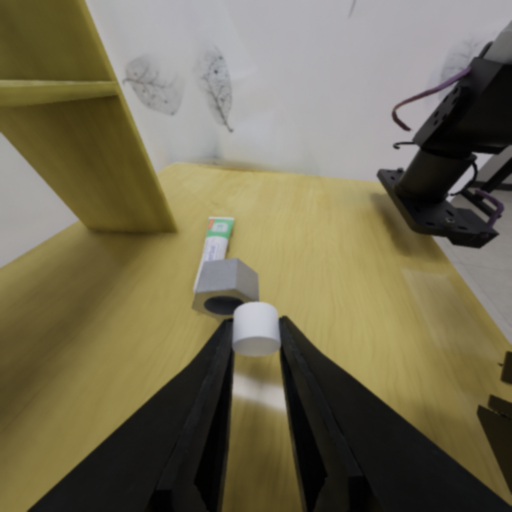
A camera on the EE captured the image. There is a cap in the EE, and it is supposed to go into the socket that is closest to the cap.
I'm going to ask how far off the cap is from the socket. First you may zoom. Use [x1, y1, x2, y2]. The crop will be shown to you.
[200, 260, 370, 430]
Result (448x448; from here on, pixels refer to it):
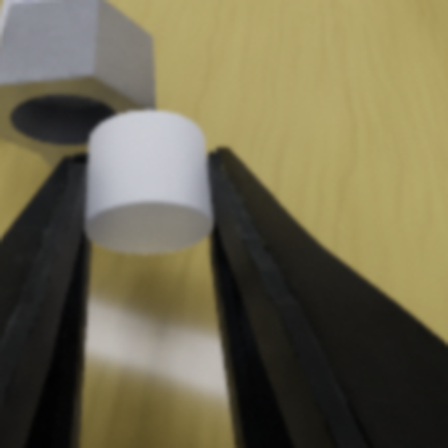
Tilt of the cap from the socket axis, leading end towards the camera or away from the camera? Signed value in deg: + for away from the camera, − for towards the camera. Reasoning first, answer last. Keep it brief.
If it were straight, the cap would be seen about 66° from end-on
It's seen about 59° from end-on
Its back end leans 66 - 59 = 7° towards the camera, so its leading end points away from the camera
So: 7
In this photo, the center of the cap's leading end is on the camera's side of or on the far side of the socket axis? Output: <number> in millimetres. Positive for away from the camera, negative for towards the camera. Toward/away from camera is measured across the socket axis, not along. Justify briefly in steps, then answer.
Leading end at x=146, y=143, socket at x=65, y=121
Gap along the axis ≈ 9.8 mm
Pushed straight in, it lands at x=145, y=102
Its miss has a component of 20.3 px towards the camera
Scale that way ≈ 2.0 px/mm
Offset = 20.3 / 2.0 = 10.2 mm
So: -10.2
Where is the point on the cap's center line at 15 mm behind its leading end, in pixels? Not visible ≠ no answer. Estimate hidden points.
x=148, y=213
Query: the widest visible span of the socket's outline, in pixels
110 px
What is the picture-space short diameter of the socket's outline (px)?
50 px
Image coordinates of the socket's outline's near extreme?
x=63, y=94
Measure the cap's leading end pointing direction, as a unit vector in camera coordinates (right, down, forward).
[-0.02, -0.65, 0.76]
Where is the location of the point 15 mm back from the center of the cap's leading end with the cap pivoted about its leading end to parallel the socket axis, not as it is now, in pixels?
x=149, y=216
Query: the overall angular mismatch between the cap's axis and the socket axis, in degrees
7°
